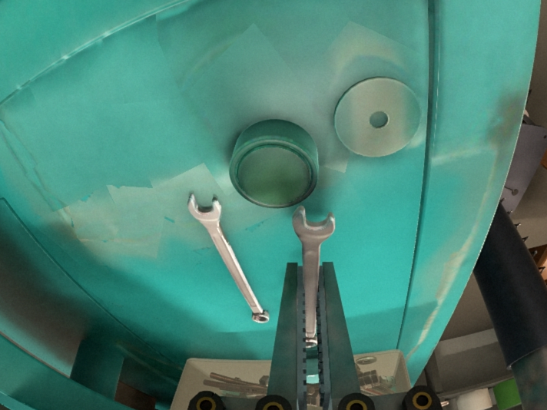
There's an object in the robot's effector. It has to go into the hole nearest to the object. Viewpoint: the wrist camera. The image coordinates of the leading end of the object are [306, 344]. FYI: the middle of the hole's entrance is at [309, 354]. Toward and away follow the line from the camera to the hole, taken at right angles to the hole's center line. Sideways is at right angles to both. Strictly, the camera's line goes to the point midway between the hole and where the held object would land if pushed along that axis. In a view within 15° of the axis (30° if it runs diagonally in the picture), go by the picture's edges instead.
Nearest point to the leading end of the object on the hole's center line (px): [306, 348]
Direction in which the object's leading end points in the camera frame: [-0.02, 0.75, 0.66]
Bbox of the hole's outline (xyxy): [298, 349, 320, 359]

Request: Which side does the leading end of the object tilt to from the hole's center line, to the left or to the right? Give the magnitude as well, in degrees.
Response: 6.9° left
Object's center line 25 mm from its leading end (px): [306, 328]

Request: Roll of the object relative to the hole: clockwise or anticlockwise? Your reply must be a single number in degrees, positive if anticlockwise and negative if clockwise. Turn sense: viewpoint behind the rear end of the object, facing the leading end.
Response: -1.9
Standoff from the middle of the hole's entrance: 1.1 cm
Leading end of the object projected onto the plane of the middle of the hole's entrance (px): [309, 350]

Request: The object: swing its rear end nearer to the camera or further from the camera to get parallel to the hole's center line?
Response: Further

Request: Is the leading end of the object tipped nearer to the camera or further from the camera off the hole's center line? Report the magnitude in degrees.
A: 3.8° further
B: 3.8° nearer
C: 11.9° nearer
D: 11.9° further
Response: A

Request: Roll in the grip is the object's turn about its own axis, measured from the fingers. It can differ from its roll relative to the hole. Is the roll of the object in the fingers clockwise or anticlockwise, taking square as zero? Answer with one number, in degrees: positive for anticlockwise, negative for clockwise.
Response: -1.7

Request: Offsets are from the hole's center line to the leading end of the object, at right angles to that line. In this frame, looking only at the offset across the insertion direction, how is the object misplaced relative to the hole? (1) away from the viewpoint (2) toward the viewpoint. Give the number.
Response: 1

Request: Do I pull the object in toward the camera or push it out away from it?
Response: Pull it in toward the camera, 3 mm.
